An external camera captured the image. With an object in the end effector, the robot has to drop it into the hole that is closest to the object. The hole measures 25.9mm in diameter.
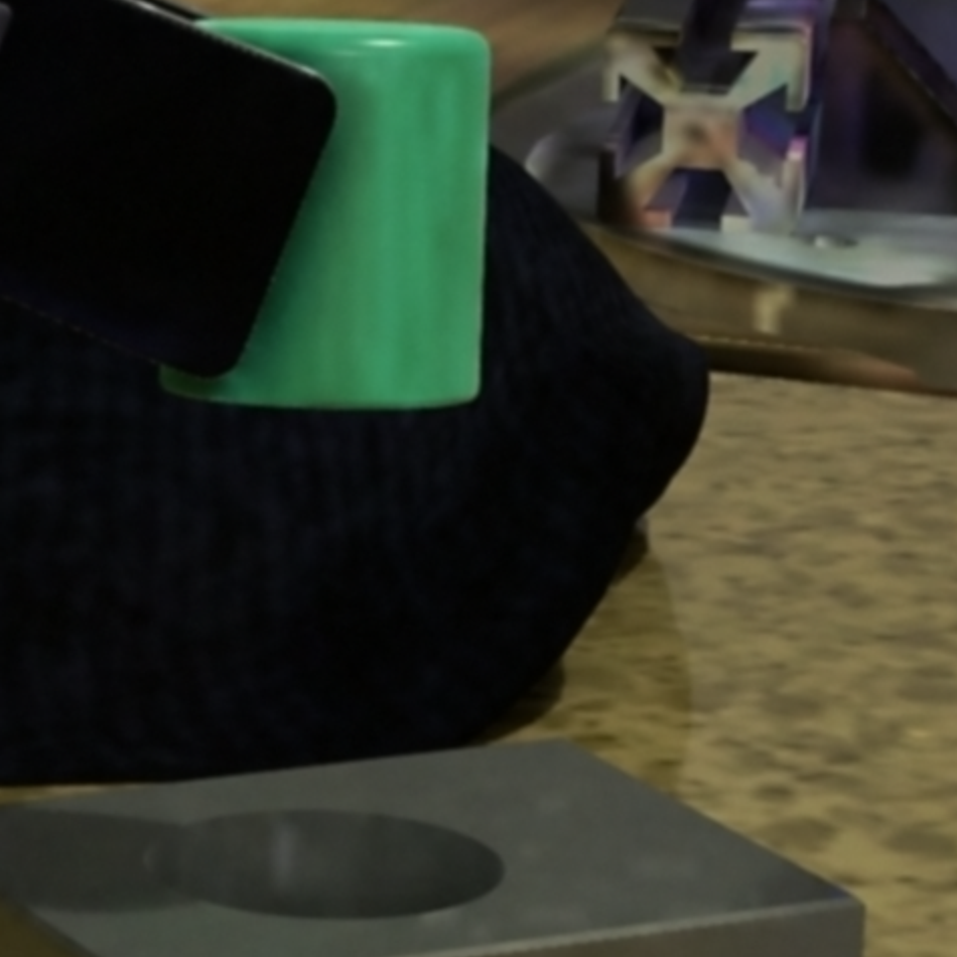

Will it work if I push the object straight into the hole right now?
Not yet. Swing the object's top 8° toward the camera, pivoting on its bottom. Shift the object 1.6 mm right. Then push it straight in.
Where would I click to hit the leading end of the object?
[318, 393]
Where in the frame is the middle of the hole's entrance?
[324, 863]
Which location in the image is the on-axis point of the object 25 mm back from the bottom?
[331, 34]
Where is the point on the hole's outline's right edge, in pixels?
[505, 869]
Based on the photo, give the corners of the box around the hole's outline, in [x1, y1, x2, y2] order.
[143, 809, 505, 919]
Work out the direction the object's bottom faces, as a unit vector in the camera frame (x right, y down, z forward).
[-0.03, 0.99, 0.17]
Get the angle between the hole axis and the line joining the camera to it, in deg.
72°
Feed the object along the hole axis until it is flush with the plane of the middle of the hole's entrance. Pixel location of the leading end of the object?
[302, 862]
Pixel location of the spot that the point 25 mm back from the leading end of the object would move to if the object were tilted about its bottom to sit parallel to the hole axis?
[331, 40]
